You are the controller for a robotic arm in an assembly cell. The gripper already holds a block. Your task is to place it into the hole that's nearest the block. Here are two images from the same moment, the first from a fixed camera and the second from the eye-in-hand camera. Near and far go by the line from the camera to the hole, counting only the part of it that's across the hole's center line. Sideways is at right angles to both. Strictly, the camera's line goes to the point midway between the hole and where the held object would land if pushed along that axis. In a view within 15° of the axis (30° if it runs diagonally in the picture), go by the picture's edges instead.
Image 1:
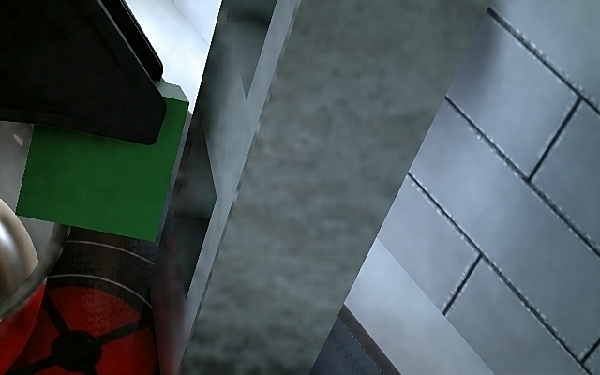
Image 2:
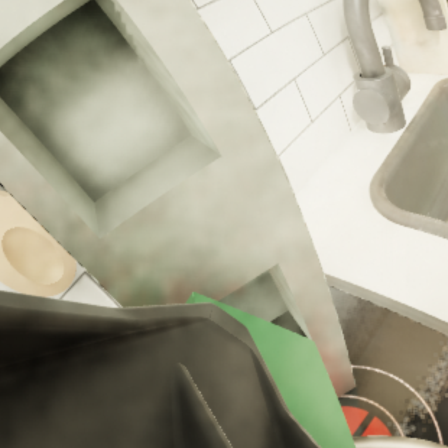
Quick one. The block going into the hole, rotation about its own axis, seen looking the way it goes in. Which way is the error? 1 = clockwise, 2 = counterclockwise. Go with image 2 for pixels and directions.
2

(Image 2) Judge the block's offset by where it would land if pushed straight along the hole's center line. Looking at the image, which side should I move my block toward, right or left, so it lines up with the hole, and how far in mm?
Right, 8.1 mm

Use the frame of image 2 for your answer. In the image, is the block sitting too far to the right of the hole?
No

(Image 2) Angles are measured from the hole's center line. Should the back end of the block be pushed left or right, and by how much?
Right, 10°

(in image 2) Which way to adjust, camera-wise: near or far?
Far.

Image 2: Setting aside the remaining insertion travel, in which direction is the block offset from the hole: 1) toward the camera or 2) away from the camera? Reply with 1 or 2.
1

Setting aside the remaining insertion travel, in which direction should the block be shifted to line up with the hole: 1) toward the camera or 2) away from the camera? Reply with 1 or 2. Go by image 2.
2
